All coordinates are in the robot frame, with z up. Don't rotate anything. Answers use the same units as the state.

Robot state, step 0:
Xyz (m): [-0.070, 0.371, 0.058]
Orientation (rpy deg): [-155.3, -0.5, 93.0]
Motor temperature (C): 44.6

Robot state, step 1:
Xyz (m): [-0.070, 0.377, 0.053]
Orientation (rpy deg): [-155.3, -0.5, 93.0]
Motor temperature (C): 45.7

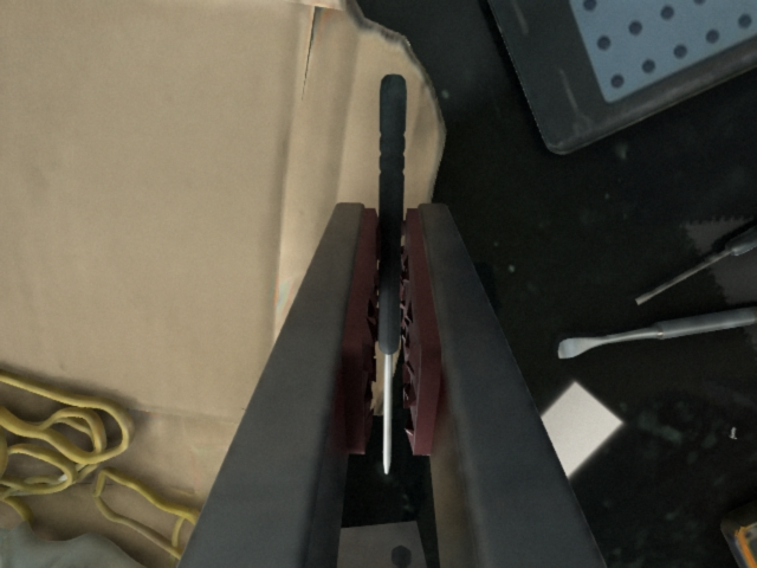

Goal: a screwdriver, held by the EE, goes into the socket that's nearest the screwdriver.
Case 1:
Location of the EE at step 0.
[-0.070, 0.371, 0.058]
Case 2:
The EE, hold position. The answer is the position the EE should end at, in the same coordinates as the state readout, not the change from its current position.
[-0.070, 0.377, 0.053]
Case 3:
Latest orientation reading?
[-155.3, -0.5, 93.0]
